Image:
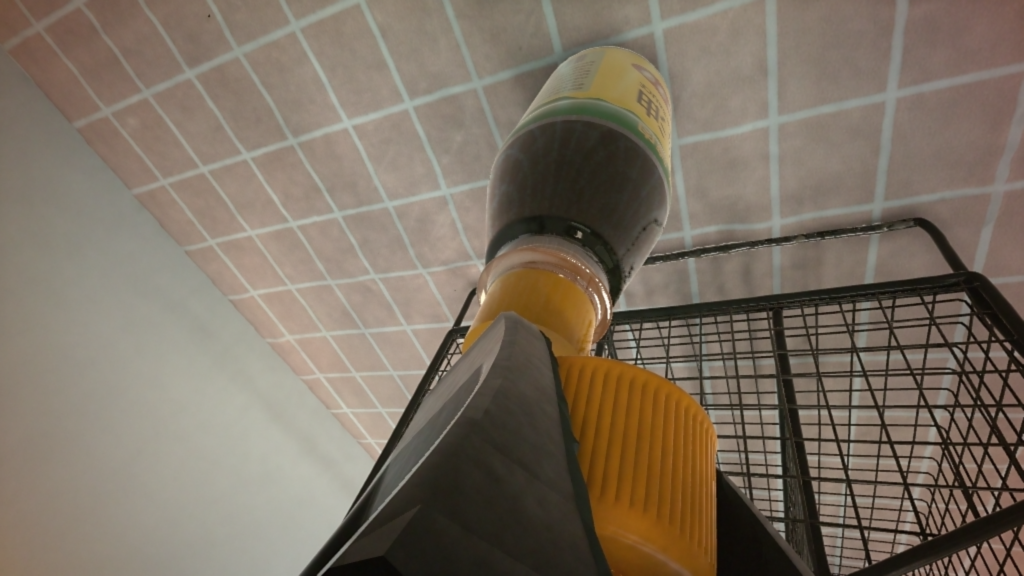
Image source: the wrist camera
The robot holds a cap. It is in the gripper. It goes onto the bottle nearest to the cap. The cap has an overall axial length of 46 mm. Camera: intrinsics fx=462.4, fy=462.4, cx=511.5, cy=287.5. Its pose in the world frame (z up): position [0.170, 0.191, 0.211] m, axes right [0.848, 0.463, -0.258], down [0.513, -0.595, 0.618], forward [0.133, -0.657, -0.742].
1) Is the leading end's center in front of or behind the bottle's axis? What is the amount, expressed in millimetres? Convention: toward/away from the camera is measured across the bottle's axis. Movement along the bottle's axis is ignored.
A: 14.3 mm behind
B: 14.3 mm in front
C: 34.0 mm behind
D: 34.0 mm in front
B
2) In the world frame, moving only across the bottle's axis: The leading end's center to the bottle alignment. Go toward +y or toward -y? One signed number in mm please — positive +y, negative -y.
-18.9
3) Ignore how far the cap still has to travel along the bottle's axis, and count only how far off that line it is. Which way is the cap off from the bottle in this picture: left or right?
right
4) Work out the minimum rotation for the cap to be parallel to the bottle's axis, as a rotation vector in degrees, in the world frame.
[-1, 0, 0]
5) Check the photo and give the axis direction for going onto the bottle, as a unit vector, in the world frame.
[0.00, 0.00, -1.00]
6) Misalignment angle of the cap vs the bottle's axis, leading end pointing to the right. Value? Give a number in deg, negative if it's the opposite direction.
0
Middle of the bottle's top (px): x=522, y=366
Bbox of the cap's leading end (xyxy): [491, 352, 717, 487]
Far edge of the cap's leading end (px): x=577, y=478
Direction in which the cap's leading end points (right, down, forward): [0.27, -0.64, 0.72]
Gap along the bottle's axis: 19.3 mm
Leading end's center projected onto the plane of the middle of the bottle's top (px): x=610, y=335
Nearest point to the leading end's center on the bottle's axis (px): x=494, y=451
